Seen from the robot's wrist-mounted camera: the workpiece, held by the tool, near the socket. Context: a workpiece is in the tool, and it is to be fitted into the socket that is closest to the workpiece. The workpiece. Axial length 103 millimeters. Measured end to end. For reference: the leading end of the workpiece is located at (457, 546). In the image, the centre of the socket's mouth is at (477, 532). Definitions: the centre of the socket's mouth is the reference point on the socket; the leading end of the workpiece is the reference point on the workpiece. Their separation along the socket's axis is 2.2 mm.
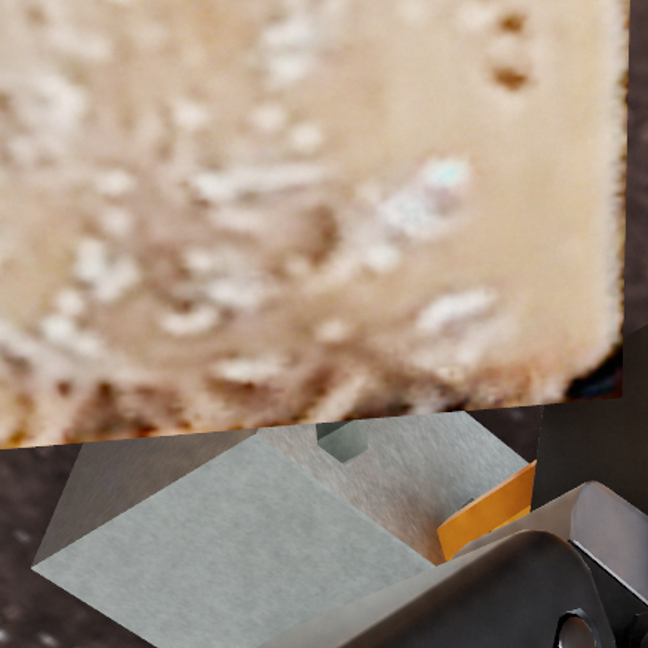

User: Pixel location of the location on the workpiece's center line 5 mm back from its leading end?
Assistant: (488, 526)
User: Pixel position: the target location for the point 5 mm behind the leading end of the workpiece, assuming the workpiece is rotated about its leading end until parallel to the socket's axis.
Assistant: (486, 533)
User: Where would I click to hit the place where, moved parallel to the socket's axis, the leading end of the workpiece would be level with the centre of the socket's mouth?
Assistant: (445, 552)
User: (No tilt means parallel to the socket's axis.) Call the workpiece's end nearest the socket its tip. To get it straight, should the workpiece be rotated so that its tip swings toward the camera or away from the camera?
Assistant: Away from the camera
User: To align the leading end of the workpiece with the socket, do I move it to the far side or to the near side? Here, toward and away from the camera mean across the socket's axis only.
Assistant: far side
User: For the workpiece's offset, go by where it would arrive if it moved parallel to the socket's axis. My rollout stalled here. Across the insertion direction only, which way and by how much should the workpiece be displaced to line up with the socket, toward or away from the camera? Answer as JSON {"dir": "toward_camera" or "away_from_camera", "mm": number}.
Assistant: {"dir": "away_from_camera", "mm": 7}
